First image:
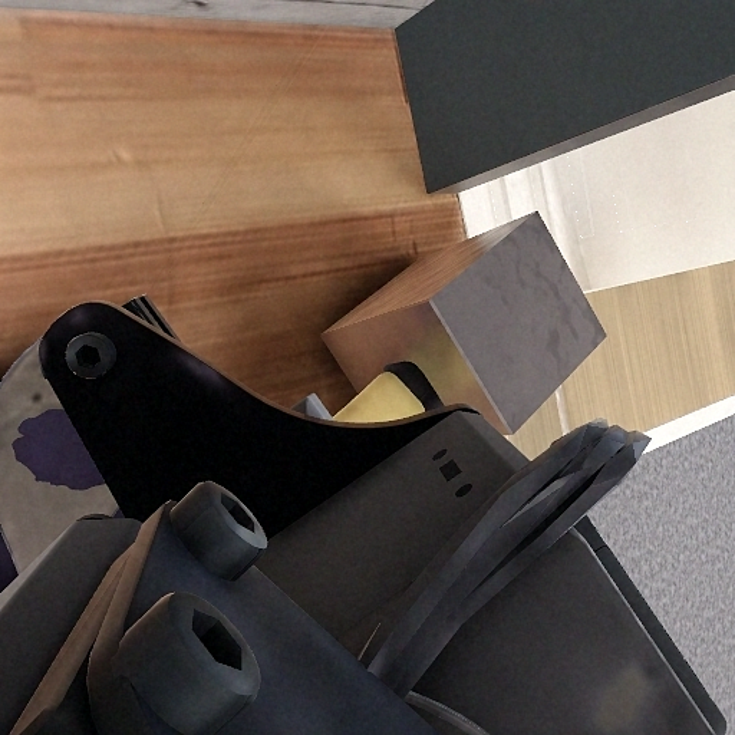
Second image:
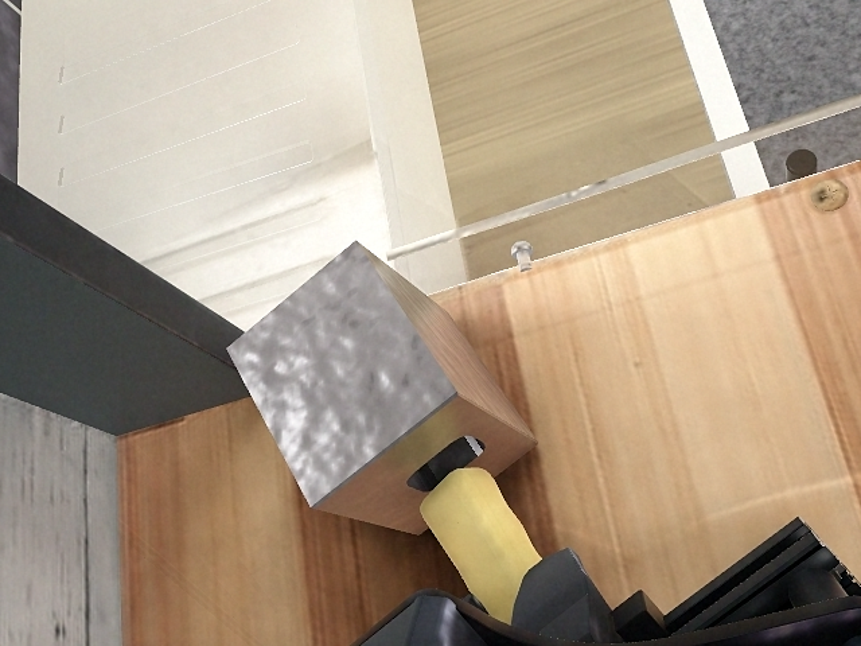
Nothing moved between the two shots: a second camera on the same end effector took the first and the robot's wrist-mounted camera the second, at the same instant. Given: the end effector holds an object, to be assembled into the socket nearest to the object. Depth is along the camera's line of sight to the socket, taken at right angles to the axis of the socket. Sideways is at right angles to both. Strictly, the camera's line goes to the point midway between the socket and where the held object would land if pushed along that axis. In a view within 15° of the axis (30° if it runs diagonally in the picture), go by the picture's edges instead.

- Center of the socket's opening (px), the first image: [415, 391]
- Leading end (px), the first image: [402, 395]
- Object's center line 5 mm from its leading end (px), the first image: [388, 407]
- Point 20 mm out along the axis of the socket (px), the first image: [358, 442]
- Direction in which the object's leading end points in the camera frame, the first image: [0.67, -0.56, 0.48]
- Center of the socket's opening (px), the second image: [446, 464]
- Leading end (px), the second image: [448, 483]
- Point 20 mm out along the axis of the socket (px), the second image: [498, 547]
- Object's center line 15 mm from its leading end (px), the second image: [488, 546]
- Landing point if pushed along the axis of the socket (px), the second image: [439, 468]
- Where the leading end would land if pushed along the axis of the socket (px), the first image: [413, 385]

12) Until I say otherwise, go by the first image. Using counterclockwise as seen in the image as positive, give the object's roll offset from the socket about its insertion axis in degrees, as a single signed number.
20

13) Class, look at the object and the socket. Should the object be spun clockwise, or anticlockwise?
clockwise

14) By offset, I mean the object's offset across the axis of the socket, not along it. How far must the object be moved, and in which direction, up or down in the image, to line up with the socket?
1.3 mm down

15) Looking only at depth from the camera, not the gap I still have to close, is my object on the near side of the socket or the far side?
It's on the near side.

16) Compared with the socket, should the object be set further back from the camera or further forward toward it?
Further back
